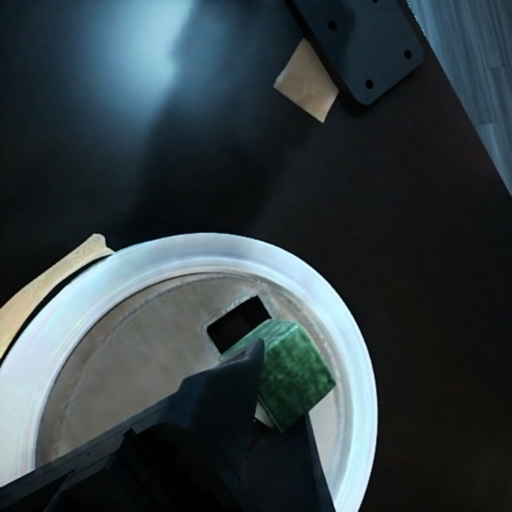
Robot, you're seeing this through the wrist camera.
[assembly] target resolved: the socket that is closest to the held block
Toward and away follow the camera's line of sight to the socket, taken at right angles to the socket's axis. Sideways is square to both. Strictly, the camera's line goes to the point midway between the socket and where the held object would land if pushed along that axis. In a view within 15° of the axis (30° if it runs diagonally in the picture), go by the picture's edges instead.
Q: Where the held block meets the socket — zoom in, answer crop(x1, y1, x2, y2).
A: crop(160, 250, 380, 470)
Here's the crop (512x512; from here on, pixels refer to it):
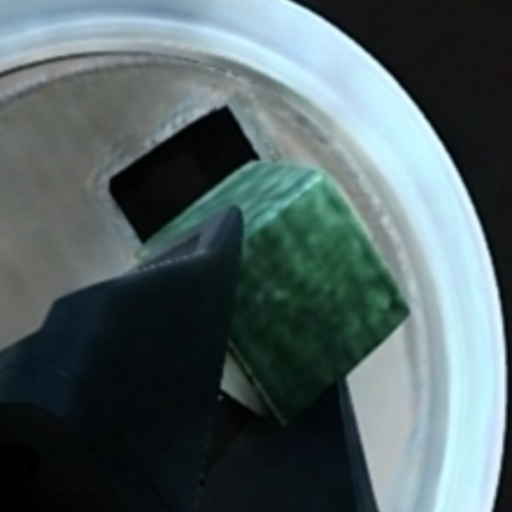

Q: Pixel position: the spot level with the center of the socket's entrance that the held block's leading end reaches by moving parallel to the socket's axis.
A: (190, 251)

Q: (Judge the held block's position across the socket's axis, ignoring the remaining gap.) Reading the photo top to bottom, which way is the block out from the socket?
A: Toward the bottom

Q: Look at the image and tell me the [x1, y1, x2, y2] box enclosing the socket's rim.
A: [102, 88, 320, 331]

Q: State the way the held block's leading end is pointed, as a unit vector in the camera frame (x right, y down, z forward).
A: [-0.38, 0.09, 0.92]

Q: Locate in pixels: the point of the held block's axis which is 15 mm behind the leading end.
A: (268, 282)

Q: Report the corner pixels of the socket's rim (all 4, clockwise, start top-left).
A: (102, 182), (236, 88), (320, 230), (195, 331)

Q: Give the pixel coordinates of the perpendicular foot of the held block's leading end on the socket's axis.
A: (261, 221)

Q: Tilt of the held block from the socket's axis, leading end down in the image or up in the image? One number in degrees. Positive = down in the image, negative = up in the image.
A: +1

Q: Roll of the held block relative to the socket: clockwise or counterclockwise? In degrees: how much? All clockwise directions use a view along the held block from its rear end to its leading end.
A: 1° counterclockwise

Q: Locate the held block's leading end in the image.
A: (233, 269)

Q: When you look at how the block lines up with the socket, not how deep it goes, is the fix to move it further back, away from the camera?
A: Yes

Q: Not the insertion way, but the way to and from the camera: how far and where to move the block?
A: 2.2 mm farther from the camera

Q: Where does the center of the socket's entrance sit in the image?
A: (216, 207)

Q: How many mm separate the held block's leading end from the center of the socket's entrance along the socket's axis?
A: 22.0 mm
